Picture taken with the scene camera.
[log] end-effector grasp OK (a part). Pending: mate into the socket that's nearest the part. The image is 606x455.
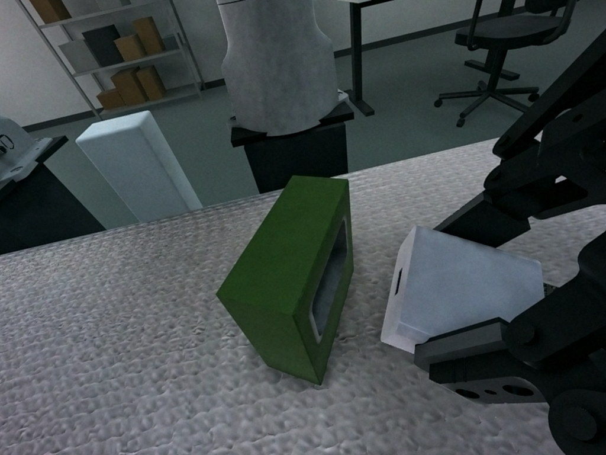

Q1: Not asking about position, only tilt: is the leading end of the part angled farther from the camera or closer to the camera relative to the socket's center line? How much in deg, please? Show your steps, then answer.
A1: If it were straight, the part would be seen about 90° from end-on
It's seen about 101° from end-on
Its back end leans 101 - 90 = 11° farther from the camera, so its leading end points closer to the camera
Answer: closer, 11°
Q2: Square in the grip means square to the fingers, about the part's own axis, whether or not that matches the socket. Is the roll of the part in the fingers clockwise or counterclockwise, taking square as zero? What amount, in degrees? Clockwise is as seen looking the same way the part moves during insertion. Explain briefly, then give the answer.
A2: Across its leading end, its midline runs from [387, 337] to [407, 235]
Square in the fingers, that would run from [390, 334] to [404, 240]
So it's rolled about 10° counterclockwise
Answer: counterclockwise, 10°
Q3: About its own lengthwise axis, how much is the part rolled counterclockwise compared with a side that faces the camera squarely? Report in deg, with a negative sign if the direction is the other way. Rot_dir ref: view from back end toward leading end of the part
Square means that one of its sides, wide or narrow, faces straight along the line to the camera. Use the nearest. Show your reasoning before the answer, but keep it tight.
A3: Across its leading end, its midline runs from [387, 337] to [407, 235]
Square to the camera, that would run from [382, 336] to [414, 228]
So it's rolled about 25° clockwise
Answer: -25
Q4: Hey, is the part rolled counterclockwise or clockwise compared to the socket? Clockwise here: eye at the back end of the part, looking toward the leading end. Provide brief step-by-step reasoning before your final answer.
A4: Across its leading end, its midline runs from [387, 337] to [407, 235]
Matched to the socket, that would run from [390, 334] to [404, 240]
So it's rolled about 10° counterclockwise
Answer: counterclockwise
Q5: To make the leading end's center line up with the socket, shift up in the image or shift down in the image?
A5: down
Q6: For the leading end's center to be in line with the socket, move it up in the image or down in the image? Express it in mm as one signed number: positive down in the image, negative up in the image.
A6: +2.8
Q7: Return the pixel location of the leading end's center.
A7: [398, 281]
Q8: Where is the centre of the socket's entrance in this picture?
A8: [332, 274]
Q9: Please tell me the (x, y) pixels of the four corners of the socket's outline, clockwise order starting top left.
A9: [344, 215], [347, 253], [320, 339], [310, 306]
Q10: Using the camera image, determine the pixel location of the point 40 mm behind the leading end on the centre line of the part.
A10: [496, 314]
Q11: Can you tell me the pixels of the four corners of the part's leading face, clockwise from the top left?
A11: [417, 220], [397, 331], [379, 342], [399, 248]
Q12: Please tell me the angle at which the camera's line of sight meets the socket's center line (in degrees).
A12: 77°
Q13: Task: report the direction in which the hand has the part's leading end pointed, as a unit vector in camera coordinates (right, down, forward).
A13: [-0.94, -0.30, 0.19]
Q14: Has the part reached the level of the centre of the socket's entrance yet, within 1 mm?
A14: no
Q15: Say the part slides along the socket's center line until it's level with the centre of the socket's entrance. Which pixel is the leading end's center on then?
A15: [332, 268]
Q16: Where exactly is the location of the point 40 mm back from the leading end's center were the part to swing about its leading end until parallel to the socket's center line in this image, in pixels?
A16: [508, 302]
